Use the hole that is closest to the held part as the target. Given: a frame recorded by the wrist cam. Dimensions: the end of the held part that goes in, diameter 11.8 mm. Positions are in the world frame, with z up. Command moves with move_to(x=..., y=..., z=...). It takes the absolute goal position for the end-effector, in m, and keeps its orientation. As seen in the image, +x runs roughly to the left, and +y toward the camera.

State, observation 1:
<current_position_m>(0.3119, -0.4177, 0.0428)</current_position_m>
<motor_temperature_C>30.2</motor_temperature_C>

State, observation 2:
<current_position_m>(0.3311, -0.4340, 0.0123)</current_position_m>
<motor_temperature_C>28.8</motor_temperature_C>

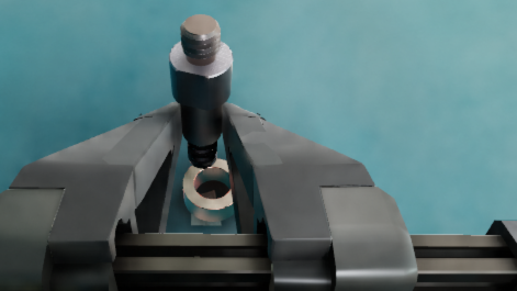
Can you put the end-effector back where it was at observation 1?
move_to(x=0.3119, y=-0.4177, z=0.0428)
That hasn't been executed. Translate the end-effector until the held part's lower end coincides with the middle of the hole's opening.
move_to(x=0.3262, y=-0.4265, z=0.0068)
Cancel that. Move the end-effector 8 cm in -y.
move_to(x=0.3311, y=-0.5140, z=0.0123)
